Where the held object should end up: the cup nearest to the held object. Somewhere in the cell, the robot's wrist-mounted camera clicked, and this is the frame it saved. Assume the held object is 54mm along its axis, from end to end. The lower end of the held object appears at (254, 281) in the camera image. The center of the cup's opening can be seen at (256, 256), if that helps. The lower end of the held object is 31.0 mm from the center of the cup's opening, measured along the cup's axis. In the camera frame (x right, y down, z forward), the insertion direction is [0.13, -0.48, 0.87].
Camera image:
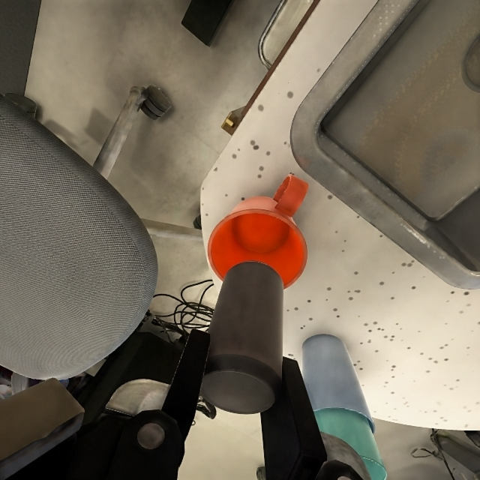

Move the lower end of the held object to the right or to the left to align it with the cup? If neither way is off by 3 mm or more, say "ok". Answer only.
ok

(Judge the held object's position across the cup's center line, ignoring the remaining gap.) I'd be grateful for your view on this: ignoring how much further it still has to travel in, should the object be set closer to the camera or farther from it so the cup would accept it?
farther

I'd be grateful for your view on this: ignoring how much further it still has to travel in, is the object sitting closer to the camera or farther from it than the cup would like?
closer

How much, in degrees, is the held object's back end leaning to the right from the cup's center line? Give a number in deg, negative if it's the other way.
-1
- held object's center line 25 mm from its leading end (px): (247, 321)
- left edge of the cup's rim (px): (210, 249)
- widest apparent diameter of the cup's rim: 93 px
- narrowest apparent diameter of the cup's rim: 78 px
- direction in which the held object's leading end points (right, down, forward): [0.14, -0.51, 0.85]
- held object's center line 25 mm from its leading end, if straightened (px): (248, 319)
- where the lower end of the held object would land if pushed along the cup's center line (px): (258, 248)
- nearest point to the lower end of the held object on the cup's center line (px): (251, 290)
